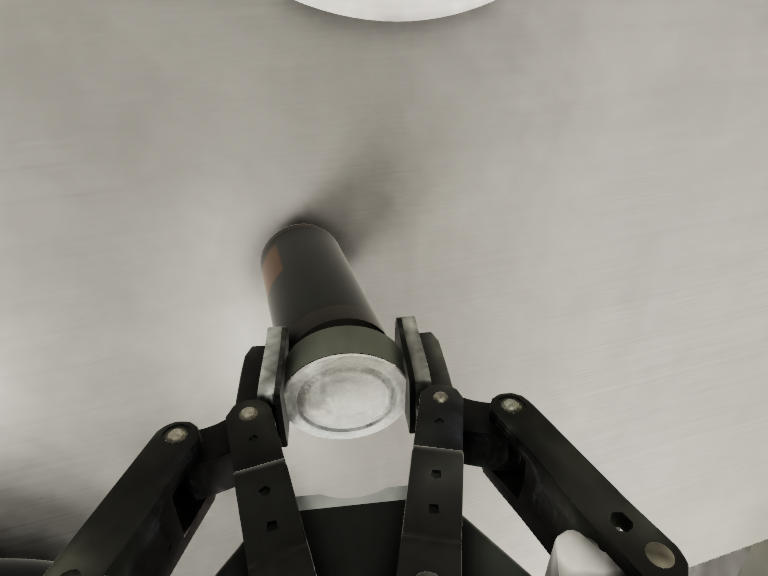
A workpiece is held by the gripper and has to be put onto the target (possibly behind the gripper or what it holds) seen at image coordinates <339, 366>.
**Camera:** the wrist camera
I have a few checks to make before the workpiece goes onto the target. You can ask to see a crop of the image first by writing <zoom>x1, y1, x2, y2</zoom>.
<zoom>250, 190, 510, 450</zoom>
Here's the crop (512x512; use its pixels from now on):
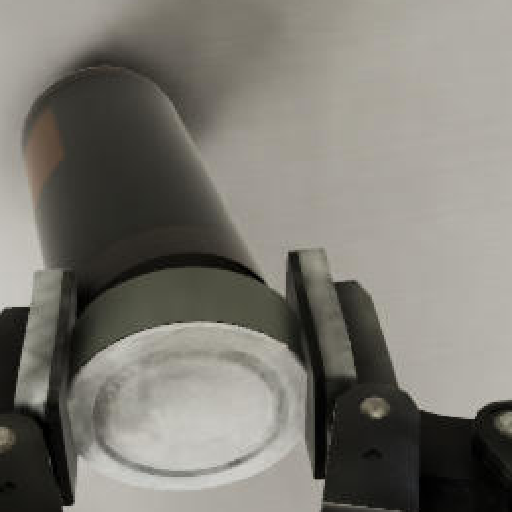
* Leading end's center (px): (186, 354)
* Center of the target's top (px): (177, 348)
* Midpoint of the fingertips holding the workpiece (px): (182, 290)
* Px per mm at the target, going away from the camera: 4.3
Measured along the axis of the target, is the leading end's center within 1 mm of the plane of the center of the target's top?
No
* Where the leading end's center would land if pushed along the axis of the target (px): (173, 320)
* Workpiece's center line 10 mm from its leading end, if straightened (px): (199, 391)
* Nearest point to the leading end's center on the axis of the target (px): (190, 383)
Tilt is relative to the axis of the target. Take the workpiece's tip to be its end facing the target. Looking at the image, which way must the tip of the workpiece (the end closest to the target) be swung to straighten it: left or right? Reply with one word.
left
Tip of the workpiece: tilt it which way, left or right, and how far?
12° to the left
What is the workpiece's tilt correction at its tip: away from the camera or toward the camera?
The tip needs 7° away from the camera.
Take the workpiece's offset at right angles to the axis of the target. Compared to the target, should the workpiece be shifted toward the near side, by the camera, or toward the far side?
Toward the far side, 6.2 mm.
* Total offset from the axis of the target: 6.3 mm
